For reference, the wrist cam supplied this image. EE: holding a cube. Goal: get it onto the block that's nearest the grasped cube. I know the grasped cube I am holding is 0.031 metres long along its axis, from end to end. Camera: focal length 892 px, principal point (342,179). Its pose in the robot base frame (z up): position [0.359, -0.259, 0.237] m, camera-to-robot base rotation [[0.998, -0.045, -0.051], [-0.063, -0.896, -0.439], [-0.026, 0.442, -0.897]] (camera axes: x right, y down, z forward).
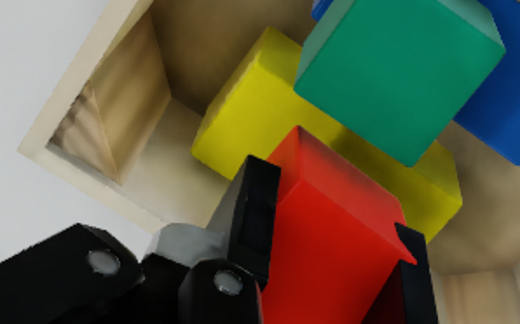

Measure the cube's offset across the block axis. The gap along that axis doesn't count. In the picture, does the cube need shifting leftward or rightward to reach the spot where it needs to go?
It needs shifting rightward.
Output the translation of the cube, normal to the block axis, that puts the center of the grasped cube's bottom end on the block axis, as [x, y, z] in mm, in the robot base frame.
[3.3, -2.1, 0.0]
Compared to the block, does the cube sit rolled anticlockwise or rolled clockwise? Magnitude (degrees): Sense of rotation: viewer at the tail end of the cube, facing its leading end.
4° clockwise
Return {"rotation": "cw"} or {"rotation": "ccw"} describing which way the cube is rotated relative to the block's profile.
{"rotation": "cw"}
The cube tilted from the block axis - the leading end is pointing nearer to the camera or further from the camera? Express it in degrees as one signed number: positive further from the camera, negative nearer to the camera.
3
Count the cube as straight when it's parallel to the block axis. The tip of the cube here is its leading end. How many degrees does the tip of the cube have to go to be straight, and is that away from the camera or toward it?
3°, toward the camera
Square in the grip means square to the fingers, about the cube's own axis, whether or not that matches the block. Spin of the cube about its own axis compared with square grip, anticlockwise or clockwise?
Clockwise
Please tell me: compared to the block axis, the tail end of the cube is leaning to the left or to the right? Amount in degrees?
5° right
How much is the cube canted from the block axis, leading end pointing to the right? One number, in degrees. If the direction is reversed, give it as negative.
-5
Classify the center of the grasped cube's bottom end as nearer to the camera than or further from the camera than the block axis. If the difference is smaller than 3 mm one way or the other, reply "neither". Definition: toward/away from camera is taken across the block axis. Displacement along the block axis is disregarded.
neither
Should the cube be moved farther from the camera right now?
Yes
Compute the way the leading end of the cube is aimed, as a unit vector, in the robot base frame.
[-0.10, -0.04, -0.99]
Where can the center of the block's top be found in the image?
(327,180)
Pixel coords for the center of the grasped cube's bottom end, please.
(308,207)
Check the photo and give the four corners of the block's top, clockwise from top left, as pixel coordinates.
(256,60), (465,204), (390,286), (187,154)
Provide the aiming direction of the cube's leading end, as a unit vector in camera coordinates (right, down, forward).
[-0.07, -0.40, 0.91]
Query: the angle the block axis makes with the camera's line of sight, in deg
26
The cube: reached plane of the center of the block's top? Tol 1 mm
No
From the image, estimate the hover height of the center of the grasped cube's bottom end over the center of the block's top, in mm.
17.8
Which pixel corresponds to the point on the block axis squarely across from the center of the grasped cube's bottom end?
(324,215)
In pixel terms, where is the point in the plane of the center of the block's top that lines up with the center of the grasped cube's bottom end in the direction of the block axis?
(312,172)
